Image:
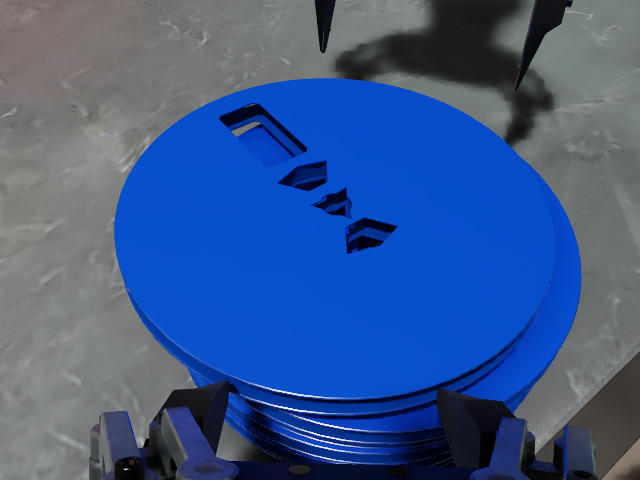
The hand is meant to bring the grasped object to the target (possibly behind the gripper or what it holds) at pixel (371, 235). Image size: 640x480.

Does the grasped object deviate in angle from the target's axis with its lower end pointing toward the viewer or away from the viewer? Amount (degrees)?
4 degrees toward
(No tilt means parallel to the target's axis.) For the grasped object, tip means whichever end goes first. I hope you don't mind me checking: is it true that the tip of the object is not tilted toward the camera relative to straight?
No
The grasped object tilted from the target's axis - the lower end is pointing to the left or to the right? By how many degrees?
1 degree left
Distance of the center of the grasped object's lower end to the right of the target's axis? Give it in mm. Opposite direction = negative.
-16.3
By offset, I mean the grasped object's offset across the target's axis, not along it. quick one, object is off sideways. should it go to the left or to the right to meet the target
to the right
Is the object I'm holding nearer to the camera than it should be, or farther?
It's nearer than it should be.
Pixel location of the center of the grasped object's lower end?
x=334, y=223
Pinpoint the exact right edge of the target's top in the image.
x=580, y=250
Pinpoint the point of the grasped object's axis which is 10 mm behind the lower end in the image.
x=335, y=206
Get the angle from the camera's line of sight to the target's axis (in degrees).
39
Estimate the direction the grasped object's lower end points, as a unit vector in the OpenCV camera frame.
[-0.03, 0.67, 0.74]
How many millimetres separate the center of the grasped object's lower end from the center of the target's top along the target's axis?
8.7 mm
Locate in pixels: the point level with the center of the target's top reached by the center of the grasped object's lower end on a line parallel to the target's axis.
x=334, y=236
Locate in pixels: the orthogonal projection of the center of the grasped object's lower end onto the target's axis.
x=373, y=222
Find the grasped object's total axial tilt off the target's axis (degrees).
4
